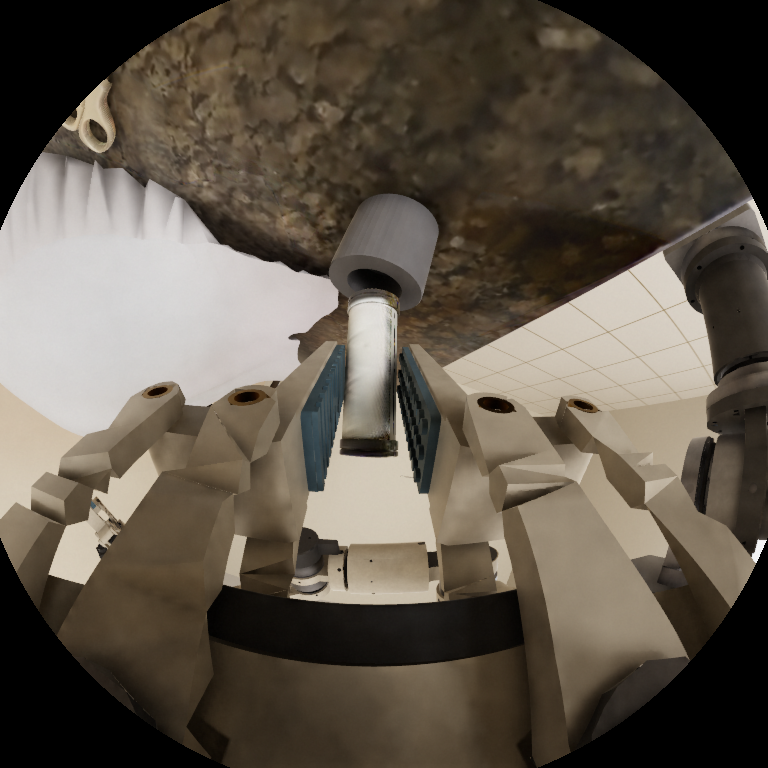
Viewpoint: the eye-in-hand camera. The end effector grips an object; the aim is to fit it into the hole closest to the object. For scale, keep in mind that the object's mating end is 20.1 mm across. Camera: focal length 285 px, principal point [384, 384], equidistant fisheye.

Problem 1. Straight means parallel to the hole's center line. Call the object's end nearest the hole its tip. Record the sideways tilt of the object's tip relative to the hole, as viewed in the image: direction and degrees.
Left, 14°

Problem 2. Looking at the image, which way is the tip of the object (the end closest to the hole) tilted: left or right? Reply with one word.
left

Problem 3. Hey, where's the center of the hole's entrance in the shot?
[374, 286]

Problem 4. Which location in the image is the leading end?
[374, 301]

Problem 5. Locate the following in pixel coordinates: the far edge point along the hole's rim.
[369, 299]

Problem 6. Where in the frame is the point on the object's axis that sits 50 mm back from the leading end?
[369, 431]

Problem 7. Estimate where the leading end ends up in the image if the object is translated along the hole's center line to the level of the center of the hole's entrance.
[379, 287]

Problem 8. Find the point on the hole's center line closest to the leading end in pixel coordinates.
[369, 300]
